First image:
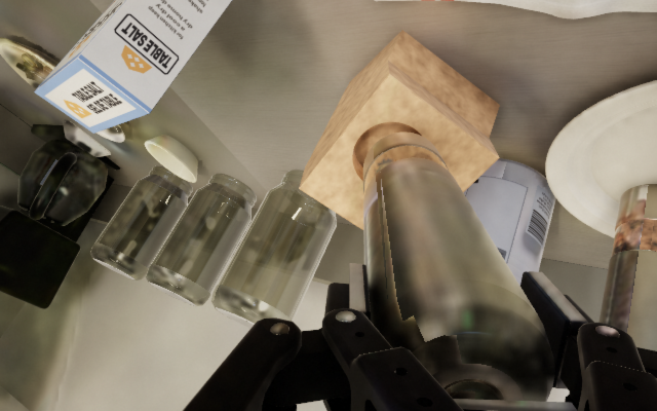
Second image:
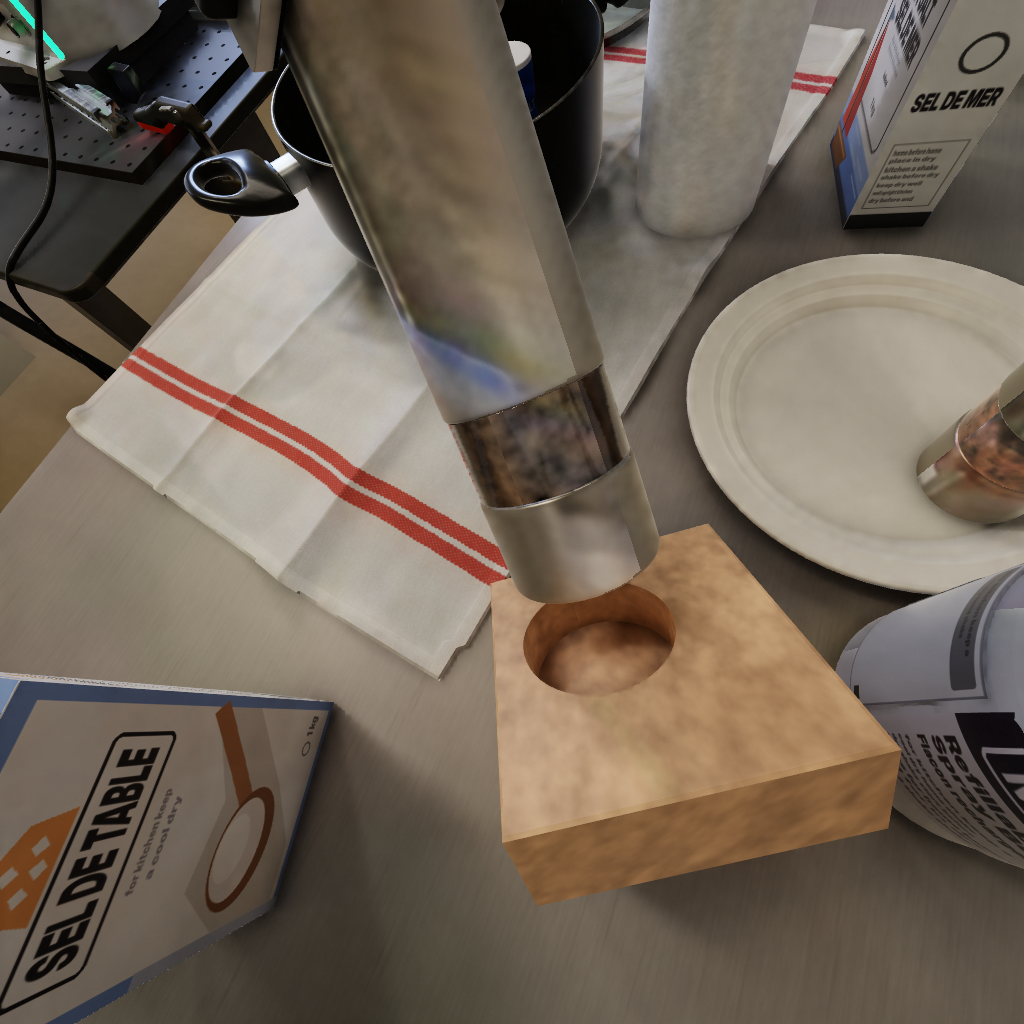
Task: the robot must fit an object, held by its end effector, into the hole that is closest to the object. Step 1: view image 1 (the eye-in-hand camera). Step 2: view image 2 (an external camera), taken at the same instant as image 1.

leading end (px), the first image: (402, 169)
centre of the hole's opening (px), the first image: (390, 158)
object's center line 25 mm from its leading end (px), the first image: (405, 181)
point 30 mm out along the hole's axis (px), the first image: (391, 176)
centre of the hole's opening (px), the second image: (596, 631)
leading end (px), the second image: (585, 560)
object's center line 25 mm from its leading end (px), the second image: (563, 499)
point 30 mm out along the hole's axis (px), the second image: (579, 569)
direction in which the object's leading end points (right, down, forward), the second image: [0.36, 0.87, 0.33]
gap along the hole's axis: 27.3 mm
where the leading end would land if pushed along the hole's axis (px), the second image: (600, 616)
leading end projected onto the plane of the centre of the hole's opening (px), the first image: (400, 153)
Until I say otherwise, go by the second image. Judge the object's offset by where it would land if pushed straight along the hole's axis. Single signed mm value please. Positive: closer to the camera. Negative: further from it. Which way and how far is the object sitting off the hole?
-7.7
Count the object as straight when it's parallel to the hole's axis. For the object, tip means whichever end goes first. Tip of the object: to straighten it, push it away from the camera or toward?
Away
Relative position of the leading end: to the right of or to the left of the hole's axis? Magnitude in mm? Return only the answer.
2.9 mm right
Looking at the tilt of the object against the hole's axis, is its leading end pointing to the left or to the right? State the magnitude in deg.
5 deg right
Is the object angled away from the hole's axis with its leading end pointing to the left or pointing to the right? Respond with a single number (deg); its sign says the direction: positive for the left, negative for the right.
-5
